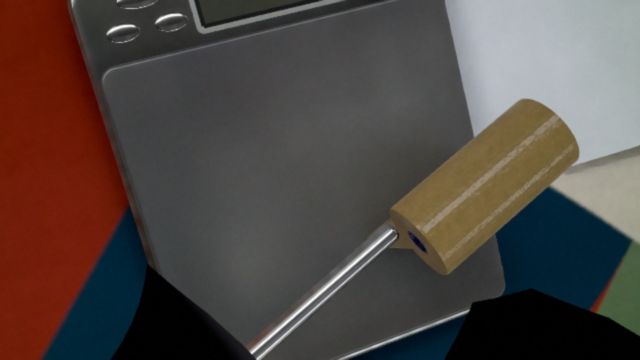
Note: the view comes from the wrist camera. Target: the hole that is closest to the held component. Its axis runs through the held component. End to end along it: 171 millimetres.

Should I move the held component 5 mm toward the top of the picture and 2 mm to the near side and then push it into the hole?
Not yet. That move goes the wrong way. Move the held component 5 mm toward the bottom of the picture and 2 mm to the near side. Then push it straight in.
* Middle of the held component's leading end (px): x=394, y=228
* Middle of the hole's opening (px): x=417, y=242
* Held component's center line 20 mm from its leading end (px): x=324, y=290
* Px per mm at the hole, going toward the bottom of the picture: 4.8
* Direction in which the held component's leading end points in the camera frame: [0.75, -0.64, 0.16]
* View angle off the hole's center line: 78 deg
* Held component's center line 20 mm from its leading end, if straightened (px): x=323, y=289
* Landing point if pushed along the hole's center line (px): x=399, y=224
